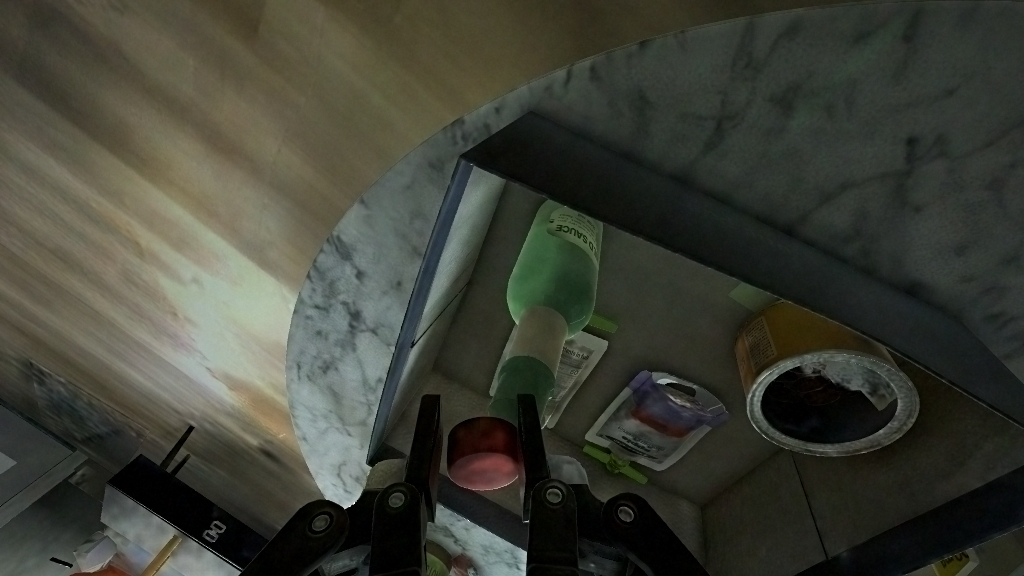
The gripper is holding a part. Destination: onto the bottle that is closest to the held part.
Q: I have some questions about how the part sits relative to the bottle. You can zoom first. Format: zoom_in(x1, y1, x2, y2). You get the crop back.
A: zoom_in(410, 350, 560, 500)
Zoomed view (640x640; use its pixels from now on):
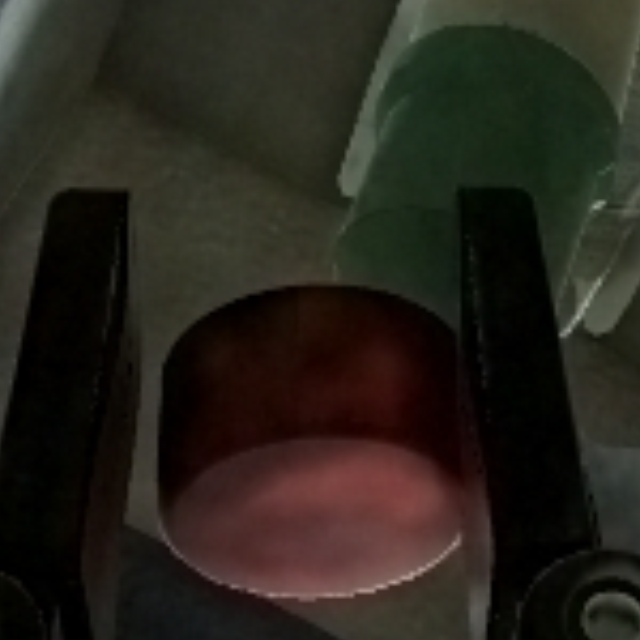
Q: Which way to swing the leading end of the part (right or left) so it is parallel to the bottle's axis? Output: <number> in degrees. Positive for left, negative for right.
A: -21
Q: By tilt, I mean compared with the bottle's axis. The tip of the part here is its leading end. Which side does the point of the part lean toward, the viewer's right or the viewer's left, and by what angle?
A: The viewer's left, 21°
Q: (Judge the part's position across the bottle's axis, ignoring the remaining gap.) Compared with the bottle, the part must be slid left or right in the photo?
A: Right
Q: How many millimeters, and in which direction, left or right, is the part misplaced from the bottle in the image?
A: 8 mm, left
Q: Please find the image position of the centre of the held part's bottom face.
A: (315,376)
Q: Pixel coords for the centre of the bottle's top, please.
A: (441,293)
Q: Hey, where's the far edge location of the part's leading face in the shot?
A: (284,463)
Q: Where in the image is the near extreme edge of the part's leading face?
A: (350,280)
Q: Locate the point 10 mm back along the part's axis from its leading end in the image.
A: (318,483)
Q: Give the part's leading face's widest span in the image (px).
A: 306
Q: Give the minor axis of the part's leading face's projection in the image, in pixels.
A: 178
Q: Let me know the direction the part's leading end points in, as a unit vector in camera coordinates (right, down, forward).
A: [-0.07, -0.59, 0.80]
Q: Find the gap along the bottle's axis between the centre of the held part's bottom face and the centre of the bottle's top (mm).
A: 12
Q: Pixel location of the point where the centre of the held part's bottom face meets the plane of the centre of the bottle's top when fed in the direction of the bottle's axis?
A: (358,275)
